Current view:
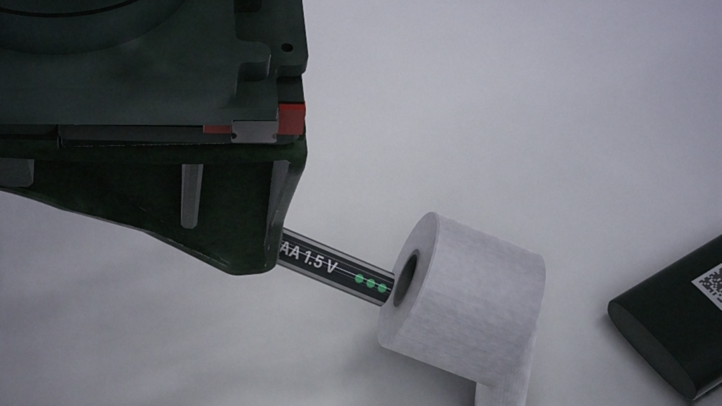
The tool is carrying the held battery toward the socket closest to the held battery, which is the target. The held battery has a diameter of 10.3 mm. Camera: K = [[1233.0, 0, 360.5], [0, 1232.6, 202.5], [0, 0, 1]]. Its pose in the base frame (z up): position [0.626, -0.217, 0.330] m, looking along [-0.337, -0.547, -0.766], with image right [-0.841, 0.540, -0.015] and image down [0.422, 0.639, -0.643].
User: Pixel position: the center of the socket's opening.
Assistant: (406, 277)

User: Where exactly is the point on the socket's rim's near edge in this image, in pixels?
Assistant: (412, 279)

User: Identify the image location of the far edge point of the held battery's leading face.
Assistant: (383, 288)

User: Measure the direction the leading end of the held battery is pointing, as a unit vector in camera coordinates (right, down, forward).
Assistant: [0.90, 0.39, 0.22]

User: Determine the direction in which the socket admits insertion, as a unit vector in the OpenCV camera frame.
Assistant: [0.91, 0.36, 0.18]

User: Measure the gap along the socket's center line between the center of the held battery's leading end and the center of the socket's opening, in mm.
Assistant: 3 mm

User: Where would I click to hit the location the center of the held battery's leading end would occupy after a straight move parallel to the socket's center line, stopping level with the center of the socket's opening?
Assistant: (397, 294)

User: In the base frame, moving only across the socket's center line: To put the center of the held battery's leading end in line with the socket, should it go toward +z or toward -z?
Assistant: +z

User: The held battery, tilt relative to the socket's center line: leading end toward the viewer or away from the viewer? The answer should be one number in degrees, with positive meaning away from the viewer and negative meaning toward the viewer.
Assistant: 3

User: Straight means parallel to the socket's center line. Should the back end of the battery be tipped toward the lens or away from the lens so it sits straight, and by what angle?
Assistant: Away from the lens, 3°

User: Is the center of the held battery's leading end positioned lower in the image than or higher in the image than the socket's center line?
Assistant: Lower

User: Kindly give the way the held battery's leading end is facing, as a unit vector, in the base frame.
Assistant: [-0.66, 0.61, -0.43]

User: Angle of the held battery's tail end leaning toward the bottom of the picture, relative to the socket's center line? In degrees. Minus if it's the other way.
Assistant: -1

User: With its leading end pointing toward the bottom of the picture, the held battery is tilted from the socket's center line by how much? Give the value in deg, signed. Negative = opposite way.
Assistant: 1

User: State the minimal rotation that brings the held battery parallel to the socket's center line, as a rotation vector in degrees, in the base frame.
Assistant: [2, 2, 0]

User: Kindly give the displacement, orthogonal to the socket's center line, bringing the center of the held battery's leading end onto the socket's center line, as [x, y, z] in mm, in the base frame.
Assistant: [-3.3, -0.7, 4.6]
